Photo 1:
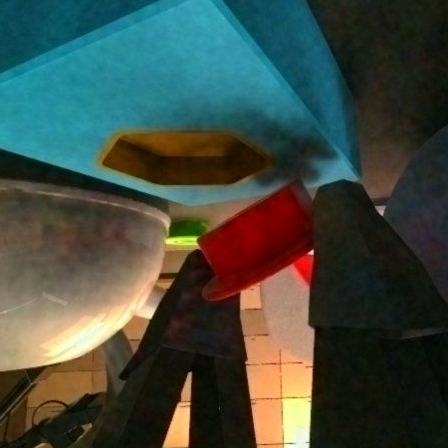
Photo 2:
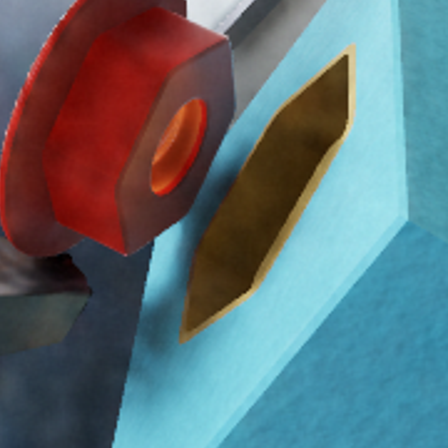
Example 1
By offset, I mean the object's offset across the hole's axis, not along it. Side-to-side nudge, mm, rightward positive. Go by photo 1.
-13 mm
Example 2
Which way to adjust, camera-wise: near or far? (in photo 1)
Near.
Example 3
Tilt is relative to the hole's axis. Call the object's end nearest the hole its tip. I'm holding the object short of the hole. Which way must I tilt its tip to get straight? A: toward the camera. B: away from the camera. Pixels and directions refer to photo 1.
B
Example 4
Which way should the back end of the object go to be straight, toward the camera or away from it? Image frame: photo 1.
Toward the camera, by 12°.
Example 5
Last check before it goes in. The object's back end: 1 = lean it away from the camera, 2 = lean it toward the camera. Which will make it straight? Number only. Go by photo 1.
2
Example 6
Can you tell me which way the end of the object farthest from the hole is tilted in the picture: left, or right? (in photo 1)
Right
